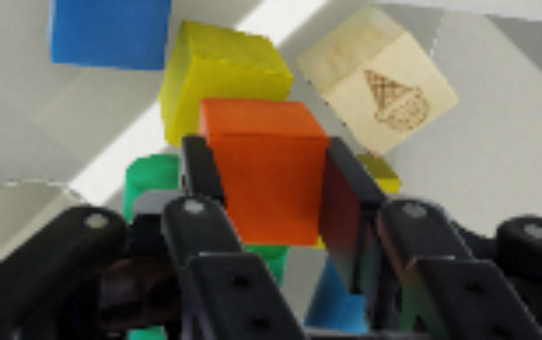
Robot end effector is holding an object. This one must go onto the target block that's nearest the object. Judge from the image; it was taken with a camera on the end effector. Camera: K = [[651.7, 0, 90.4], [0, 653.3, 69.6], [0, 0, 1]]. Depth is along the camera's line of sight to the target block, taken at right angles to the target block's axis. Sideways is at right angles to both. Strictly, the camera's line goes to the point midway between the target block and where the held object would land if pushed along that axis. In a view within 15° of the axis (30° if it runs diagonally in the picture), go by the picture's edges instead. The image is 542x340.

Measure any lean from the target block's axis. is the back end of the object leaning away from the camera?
no

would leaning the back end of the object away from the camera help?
yes

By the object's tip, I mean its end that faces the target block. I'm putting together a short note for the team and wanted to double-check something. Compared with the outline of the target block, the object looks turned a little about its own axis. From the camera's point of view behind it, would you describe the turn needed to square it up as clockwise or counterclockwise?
Clockwise

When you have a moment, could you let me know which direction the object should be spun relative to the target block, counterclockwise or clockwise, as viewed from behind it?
Clockwise

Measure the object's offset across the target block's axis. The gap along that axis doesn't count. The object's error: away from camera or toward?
Away from the camera.
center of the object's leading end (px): (247, 148)
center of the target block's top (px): (229, 111)
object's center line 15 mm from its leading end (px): (257, 169)
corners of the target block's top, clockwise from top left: (193, 54), (297, 76), (263, 165), (165, 145)
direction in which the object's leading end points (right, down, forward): [0.05, -0.27, 0.96]
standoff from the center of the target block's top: 7.5 mm
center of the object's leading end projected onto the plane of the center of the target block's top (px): (241, 135)
